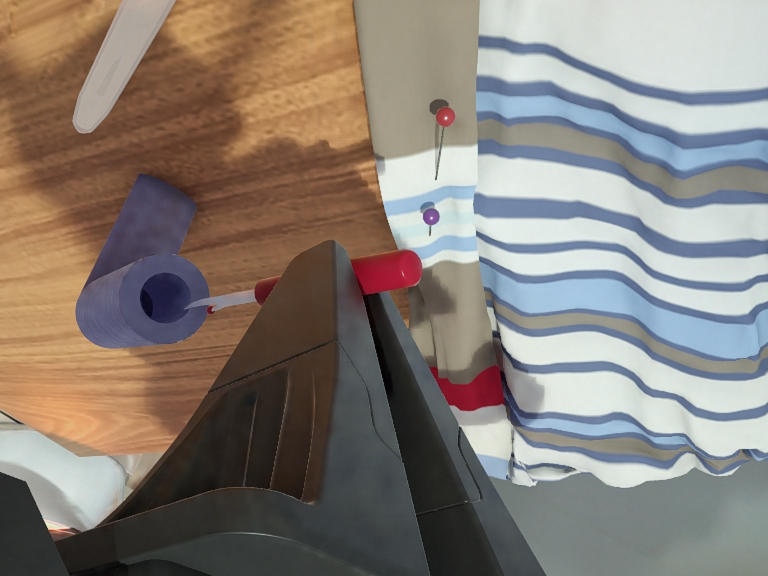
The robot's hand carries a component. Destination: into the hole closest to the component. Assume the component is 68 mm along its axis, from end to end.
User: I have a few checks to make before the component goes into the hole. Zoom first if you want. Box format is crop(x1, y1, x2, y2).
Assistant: crop(120, 240, 320, 440)
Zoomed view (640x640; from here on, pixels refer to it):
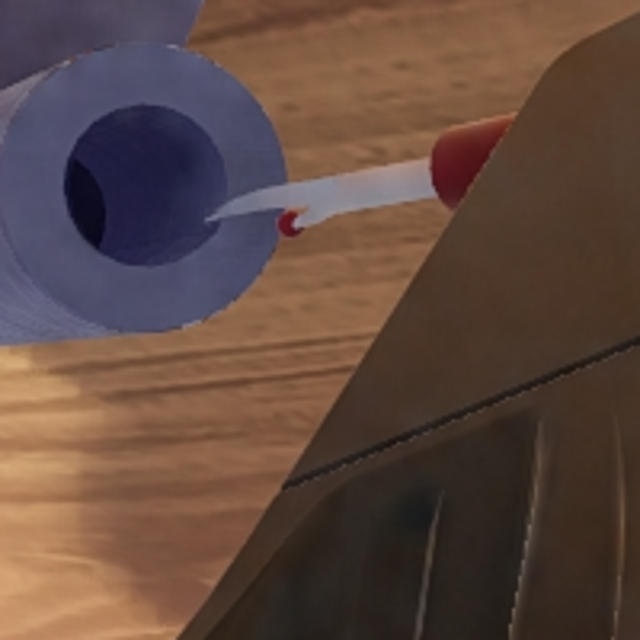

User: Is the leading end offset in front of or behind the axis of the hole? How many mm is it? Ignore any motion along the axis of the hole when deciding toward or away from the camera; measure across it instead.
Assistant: Behind, 3.1 mm

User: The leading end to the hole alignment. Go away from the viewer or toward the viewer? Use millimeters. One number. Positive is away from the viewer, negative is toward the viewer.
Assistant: -3.1

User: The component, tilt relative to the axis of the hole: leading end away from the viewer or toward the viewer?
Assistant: Toward

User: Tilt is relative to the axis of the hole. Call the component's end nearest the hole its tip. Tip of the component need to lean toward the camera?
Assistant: No

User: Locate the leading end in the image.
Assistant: [203, 216]

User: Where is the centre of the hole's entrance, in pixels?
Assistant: [148, 186]

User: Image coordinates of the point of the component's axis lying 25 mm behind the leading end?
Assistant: [427, 175]

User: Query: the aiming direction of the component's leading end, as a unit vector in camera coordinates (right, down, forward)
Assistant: [-0.75, 0.12, 0.65]

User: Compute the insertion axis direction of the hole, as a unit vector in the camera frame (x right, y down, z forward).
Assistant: [-0.52, 0.09, 0.85]

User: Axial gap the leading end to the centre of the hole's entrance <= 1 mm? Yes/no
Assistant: Yes

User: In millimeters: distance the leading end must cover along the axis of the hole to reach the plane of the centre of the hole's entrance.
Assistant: 0.7 mm

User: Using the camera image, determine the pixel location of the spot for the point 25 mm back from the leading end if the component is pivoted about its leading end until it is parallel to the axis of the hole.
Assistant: [321, 191]

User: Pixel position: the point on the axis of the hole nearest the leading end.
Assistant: [151, 185]

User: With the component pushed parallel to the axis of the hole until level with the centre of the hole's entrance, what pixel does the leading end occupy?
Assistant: [200, 217]
